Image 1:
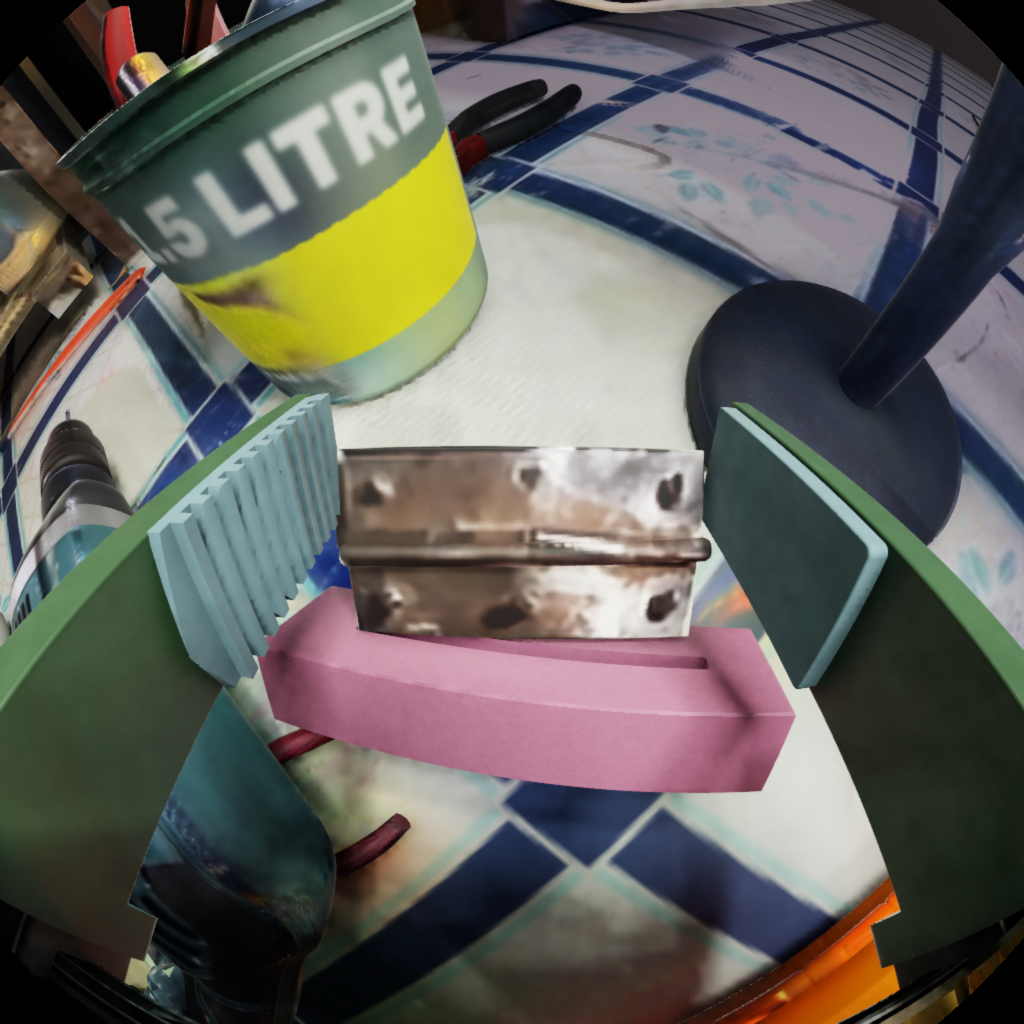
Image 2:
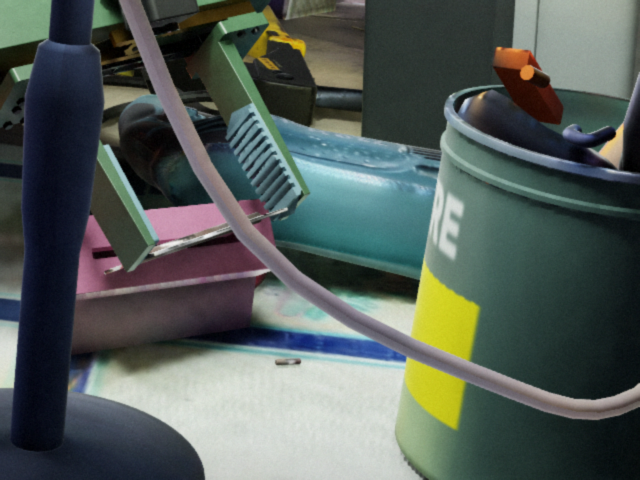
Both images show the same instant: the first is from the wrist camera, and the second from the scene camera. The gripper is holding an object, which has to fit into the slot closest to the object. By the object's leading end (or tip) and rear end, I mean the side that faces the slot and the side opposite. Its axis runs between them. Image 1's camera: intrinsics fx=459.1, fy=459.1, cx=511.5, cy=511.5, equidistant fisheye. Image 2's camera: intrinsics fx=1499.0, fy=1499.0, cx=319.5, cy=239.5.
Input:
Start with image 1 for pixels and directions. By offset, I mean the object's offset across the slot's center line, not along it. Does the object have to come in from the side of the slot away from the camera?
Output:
Yes
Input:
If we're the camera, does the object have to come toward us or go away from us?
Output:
toward us
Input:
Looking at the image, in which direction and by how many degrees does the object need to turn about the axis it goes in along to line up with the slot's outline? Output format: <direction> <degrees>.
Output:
clockwise 10.2
